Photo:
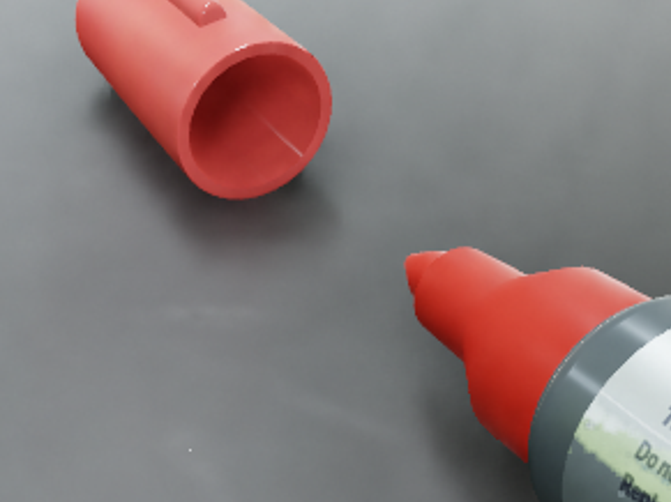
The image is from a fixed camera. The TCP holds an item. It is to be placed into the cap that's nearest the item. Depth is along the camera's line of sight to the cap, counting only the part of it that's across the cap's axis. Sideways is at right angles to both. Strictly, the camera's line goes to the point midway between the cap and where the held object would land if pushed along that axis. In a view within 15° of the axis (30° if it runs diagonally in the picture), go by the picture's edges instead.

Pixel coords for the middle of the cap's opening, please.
[256, 123]

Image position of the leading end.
[410, 261]

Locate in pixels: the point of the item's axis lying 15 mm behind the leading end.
[521, 337]

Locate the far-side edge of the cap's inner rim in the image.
[297, 162]

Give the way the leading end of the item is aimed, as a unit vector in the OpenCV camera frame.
[-0.39, -0.40, 0.83]

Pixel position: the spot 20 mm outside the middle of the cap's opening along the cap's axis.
[352, 214]

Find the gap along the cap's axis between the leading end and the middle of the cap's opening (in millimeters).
29.4

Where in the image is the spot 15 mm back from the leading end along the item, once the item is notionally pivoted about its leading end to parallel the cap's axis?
[515, 360]

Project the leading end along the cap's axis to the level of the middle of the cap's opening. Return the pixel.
[258, 118]

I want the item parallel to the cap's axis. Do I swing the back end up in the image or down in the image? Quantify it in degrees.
6° down

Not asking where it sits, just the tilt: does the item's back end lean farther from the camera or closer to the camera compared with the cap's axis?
closer

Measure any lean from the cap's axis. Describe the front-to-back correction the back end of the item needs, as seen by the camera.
Leaning away from the camera

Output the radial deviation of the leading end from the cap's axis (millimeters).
0.6
